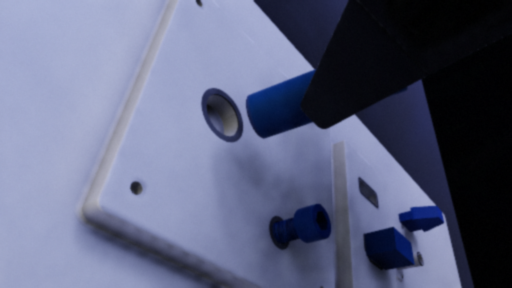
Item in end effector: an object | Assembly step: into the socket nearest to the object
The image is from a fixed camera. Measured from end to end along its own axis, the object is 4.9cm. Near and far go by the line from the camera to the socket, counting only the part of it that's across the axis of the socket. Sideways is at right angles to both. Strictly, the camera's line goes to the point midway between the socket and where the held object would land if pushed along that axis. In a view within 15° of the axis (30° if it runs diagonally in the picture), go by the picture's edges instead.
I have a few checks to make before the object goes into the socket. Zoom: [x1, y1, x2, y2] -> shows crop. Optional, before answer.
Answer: [180, 90, 340, 250]
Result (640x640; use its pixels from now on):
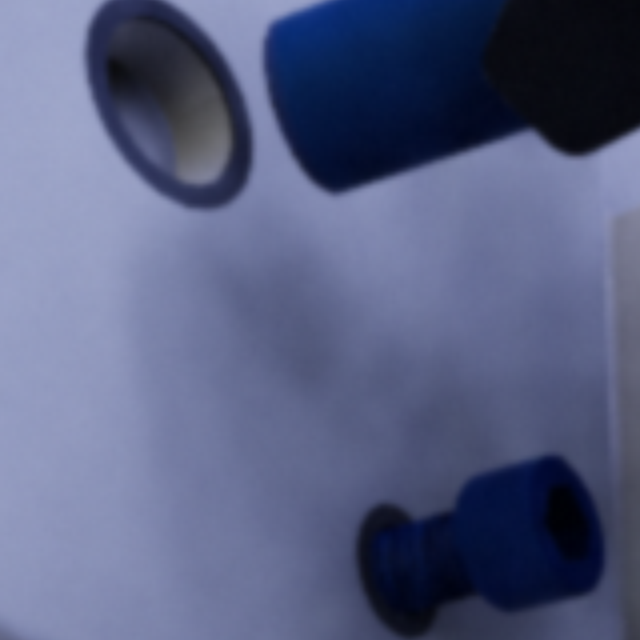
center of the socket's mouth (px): x=173, y=99
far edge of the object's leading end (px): x=328, y=90
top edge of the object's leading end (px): x=270, y=21
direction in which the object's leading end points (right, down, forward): [-0.89, 0.30, 0.35]
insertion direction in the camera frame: [-0.76, 0.35, 0.55]
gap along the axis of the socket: 14.6 mm
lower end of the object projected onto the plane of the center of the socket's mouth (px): x=184, y=169
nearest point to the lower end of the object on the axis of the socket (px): x=290, y=35
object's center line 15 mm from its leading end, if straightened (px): x=443, y=37
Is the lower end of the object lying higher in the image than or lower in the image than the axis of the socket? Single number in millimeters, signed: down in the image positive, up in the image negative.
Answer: 6.2
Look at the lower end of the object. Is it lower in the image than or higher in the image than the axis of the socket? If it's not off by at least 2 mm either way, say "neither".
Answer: lower
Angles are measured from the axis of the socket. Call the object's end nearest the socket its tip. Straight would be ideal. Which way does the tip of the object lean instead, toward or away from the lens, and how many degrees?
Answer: Toward the lens, 12.1°
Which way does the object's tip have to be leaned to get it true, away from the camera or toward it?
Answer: Away
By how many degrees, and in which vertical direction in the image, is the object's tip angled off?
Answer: 7.1° up
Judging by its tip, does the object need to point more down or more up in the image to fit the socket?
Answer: down
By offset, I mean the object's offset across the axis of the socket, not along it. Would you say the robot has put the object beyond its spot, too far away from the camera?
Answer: No
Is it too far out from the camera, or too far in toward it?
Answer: Too far in toward the camera, 3.6 mm.
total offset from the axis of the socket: 7.2 mm
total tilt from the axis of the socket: 14.0°
